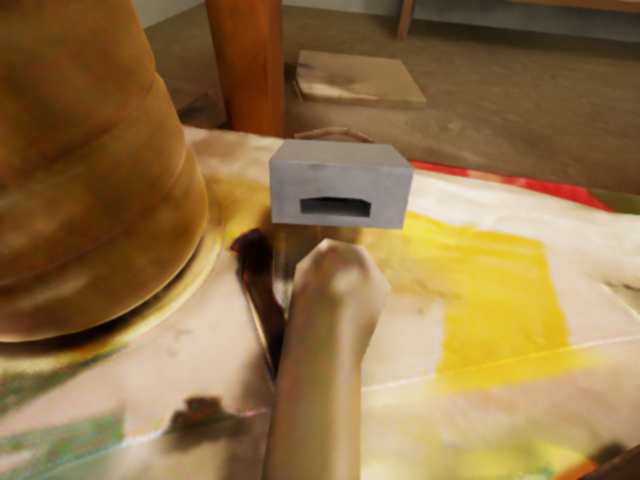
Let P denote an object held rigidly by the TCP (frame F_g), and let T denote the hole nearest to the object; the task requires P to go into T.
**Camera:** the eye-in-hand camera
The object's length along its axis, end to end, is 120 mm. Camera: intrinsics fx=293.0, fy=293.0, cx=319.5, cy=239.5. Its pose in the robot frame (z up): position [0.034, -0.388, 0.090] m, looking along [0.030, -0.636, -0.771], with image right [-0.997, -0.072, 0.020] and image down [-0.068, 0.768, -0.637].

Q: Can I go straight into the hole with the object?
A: No. Tilt the object's back end 4 degrees right and 19 degrees towards the camera, pivoting on its leading end. Shift the object 1 mm left and 1 mm away from the camera. Then guide it straight in.
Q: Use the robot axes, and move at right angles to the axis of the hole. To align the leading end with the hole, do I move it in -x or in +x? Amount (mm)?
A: +x, 1 mm
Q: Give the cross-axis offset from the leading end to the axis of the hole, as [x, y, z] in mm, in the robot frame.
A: [0.8, 0.4, -0.8]
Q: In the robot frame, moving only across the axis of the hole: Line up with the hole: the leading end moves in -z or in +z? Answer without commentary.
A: -z
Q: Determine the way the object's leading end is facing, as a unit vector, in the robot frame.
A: [0.00, -1.00, -0.06]
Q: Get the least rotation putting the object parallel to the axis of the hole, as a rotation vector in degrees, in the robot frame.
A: [19, 0, 2]
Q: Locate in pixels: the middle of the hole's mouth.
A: (335, 206)
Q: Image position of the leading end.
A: (341, 243)
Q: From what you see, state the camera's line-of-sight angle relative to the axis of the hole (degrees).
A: 21 degrees
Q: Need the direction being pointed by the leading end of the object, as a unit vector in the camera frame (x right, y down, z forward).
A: [0.07, -0.73, 0.68]
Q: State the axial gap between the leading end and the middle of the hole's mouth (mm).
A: 22 mm
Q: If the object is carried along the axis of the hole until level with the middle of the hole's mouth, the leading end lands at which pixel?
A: (338, 203)
